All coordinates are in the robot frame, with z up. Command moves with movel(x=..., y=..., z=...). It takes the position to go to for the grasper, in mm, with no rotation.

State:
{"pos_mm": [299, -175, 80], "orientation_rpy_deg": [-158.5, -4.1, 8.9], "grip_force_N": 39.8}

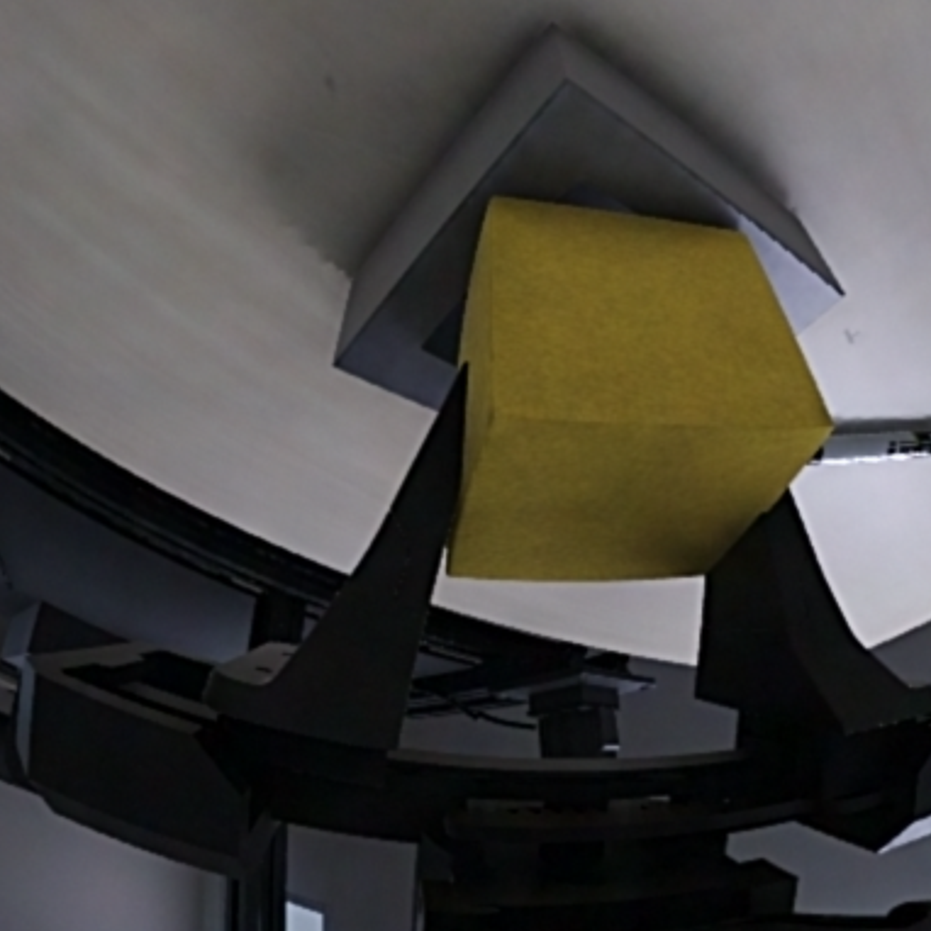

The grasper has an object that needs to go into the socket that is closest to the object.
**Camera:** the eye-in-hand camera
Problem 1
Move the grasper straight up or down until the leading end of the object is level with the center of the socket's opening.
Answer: movel(x=299, y=-175, z=79)

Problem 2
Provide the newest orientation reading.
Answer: [-158.5, -4.1, 8.9]
